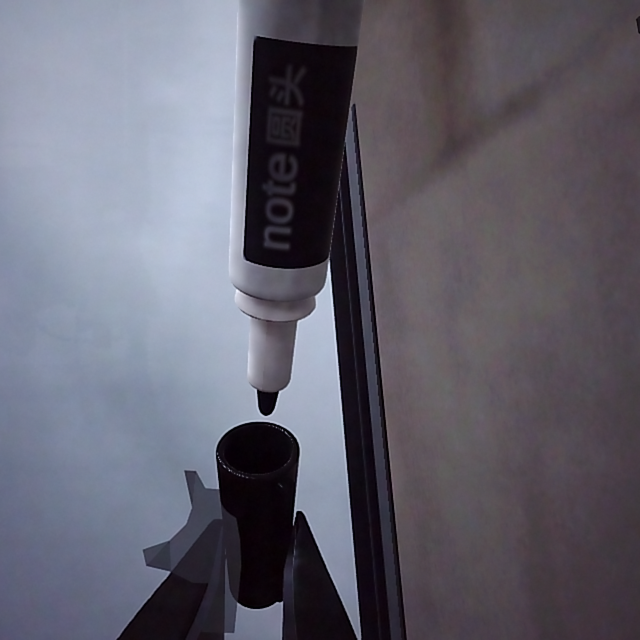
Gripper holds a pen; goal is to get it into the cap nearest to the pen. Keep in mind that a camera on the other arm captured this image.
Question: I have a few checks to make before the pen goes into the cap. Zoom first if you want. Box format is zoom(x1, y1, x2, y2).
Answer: zoom(140, 280, 430, 570)
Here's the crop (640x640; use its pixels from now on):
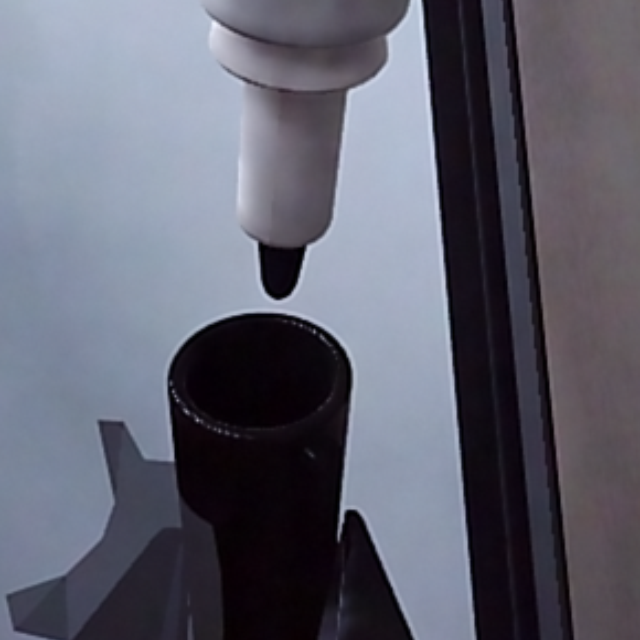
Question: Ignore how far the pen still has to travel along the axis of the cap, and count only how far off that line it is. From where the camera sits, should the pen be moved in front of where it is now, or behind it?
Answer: in front
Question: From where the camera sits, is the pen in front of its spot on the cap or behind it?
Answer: behind
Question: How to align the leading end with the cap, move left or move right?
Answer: Left
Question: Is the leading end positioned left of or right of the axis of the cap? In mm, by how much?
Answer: Right, 1 mm
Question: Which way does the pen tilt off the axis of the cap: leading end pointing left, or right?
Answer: Left
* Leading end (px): [277, 296]
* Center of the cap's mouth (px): [260, 370]
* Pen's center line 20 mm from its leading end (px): [296, 80]
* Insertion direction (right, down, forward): [-0.06, 0.86, 0.50]
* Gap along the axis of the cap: 3 mm
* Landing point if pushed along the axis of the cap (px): [277, 325]
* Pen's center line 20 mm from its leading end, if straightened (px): [281, 79]
